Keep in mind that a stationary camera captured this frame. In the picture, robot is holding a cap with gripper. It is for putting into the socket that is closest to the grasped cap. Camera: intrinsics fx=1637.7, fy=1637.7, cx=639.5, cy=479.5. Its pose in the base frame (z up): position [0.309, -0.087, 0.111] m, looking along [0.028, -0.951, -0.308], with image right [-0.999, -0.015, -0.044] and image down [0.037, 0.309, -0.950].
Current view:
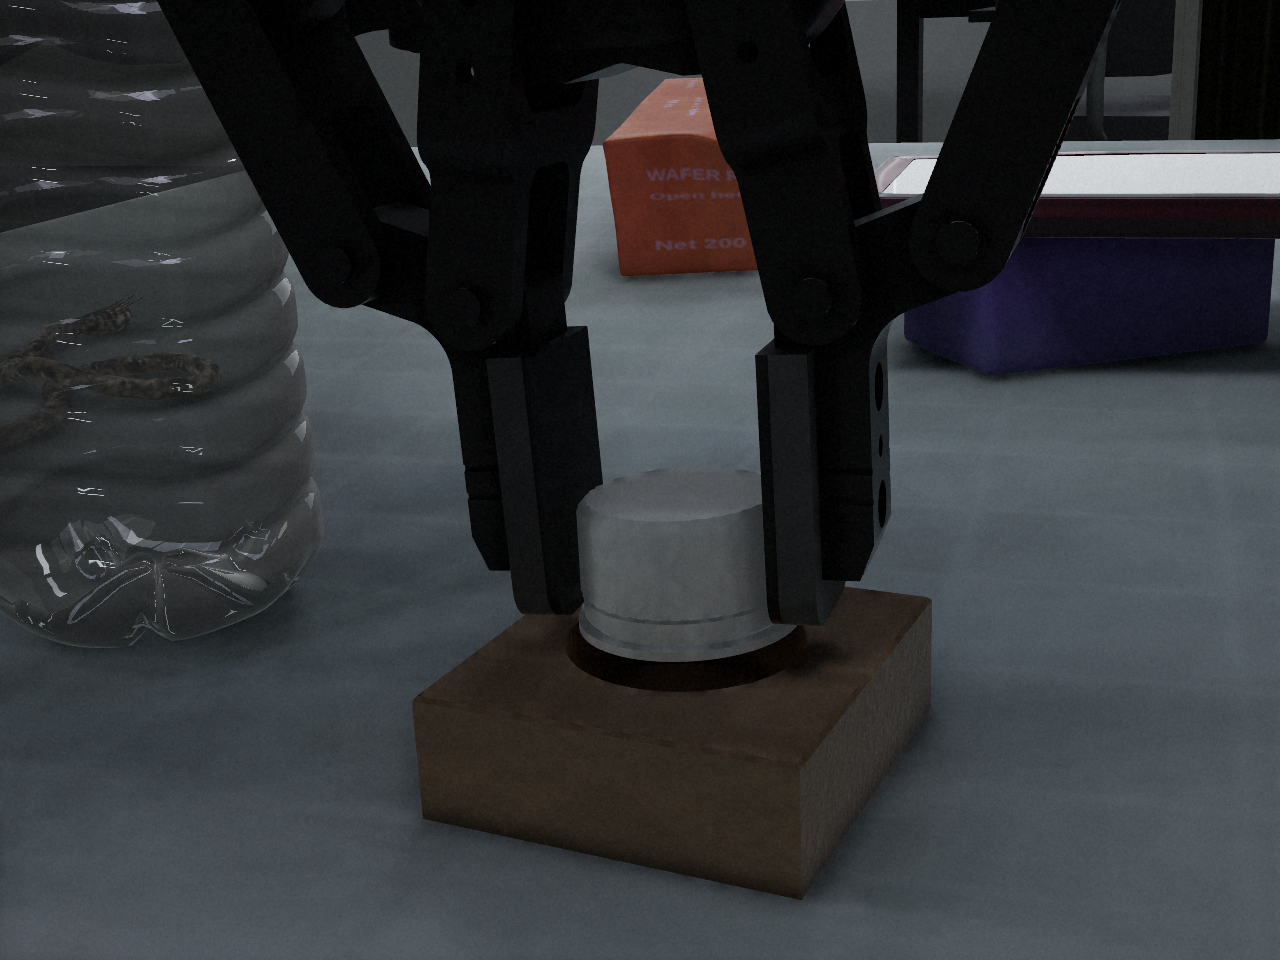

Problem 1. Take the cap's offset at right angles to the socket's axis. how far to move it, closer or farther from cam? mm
closer, 1.5 mm

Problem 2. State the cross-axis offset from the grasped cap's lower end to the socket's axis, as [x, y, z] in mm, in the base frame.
[0.6, 1.5, 0.0]

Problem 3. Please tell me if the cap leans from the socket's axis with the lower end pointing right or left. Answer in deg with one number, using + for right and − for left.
2

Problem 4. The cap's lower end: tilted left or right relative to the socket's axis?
Right

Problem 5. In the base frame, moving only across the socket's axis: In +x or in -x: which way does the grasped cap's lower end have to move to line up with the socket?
+x
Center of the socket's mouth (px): [685, 638]
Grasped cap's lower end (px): [689, 618]

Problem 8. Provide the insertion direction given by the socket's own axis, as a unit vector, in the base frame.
[0.00, 0.00, -1.00]
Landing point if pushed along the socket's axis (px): [689, 634]
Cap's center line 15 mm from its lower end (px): [681, 517]
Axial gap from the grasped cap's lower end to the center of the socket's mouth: 2.5 mm
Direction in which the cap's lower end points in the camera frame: [0.08, 0.96, 0.28]

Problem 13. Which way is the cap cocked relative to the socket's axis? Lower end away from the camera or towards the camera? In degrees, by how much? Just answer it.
Towards, 1 deg
